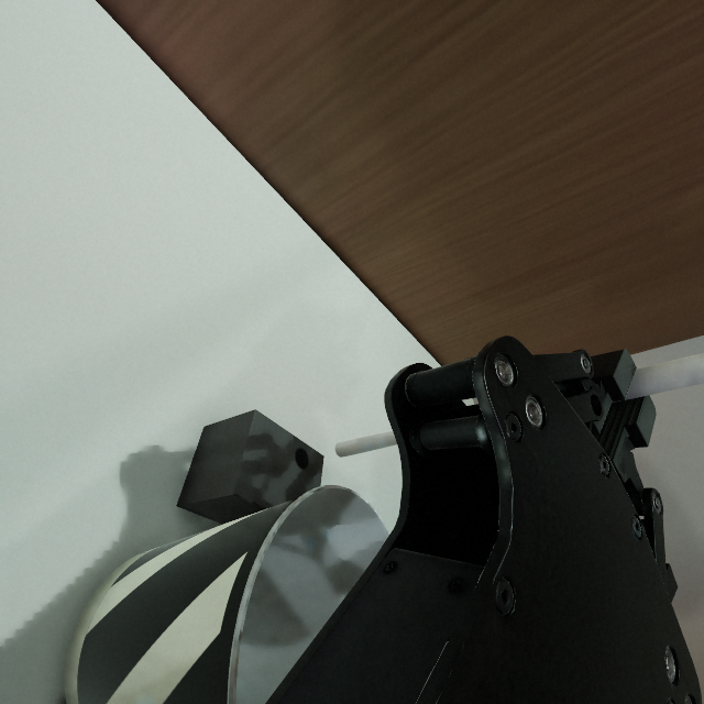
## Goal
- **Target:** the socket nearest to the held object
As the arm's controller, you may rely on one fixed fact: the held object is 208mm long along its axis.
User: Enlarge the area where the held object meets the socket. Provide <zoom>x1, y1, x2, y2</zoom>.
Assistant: <zoom>280, 400, 400, 520</zoom>
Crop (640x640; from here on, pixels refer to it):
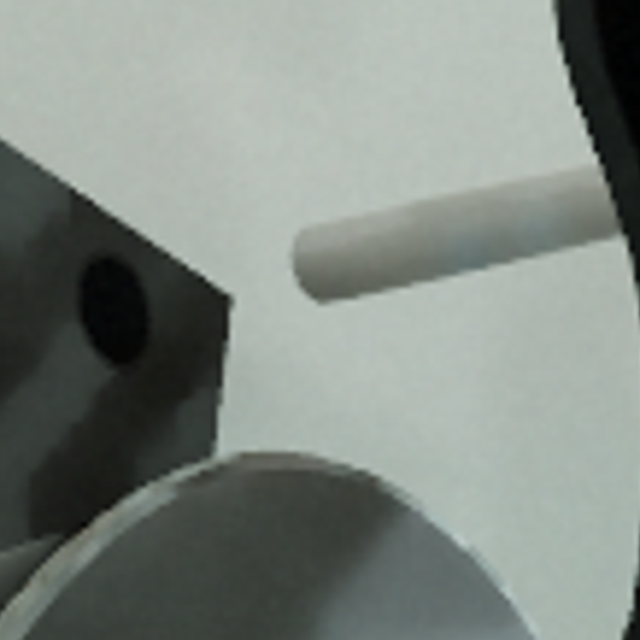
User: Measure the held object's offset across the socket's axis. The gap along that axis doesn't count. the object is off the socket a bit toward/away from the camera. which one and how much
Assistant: away, 5 mm
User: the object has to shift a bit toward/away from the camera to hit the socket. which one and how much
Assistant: toward, 5 mm
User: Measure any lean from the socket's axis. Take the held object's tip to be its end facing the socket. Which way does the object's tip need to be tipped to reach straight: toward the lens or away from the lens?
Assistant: Toward the lens, by 14.7°.
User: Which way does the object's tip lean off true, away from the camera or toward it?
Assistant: Away
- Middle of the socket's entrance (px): [114, 310]
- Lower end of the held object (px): [319, 264]
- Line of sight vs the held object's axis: 42.8°
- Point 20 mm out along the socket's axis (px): [276, 272]
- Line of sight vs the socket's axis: 51.9°
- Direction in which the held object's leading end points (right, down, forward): [-0.68, 0.31, 0.66]
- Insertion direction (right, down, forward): [-0.84, 0.31, 0.45]
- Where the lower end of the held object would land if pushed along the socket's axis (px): [146, 304]
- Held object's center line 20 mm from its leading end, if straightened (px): [496, 222]
